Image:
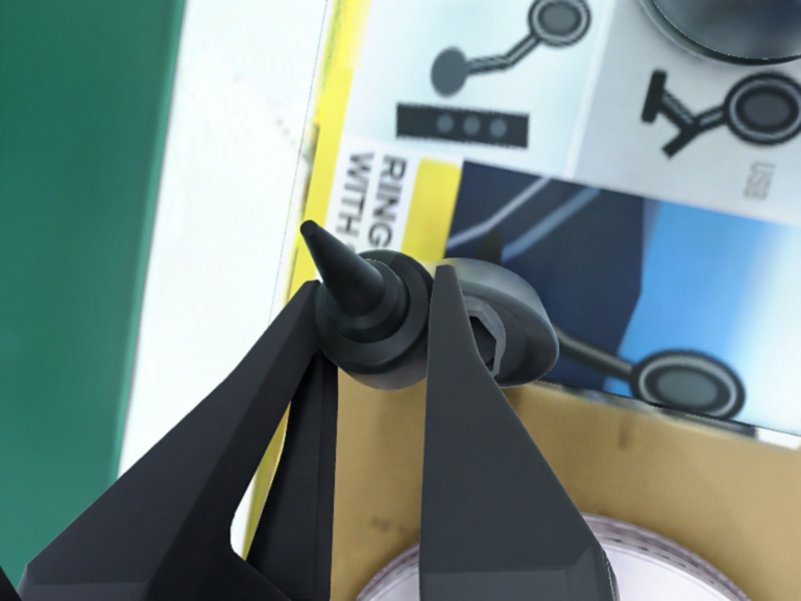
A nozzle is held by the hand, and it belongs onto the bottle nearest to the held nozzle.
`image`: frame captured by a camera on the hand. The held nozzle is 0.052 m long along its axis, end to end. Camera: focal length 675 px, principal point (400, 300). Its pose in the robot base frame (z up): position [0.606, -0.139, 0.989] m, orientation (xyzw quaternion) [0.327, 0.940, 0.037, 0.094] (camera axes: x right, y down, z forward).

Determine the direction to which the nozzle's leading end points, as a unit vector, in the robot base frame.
[0.21, 0.40, -0.89]
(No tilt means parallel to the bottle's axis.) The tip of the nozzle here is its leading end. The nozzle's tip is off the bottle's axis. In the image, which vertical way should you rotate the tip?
Up
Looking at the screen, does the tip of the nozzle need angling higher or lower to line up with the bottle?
Higher
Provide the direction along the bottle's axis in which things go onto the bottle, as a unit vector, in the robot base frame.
[0.00, 0.00, -1.00]
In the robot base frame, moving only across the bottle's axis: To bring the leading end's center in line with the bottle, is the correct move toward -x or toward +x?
-x
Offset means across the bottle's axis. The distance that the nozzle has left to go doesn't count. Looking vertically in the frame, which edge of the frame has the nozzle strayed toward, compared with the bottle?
The top edge
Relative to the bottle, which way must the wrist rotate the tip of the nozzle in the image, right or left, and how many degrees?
Left, 5 degrees
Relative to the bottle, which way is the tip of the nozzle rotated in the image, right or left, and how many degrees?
Right, 5 degrees
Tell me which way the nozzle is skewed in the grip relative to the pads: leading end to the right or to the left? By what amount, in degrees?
0°
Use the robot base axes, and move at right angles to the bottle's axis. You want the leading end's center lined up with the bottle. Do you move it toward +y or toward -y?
+y
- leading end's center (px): (391, 331)
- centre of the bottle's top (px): (458, 350)
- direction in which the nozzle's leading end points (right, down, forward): [0.22, 0.33, 0.92]
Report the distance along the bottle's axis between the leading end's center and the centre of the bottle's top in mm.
Unclear from nearly end-on: probably 4 to 21 mm. A side view would help.
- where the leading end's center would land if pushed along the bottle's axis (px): (399, 322)
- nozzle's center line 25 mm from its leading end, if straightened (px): (368, 355)
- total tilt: 27°
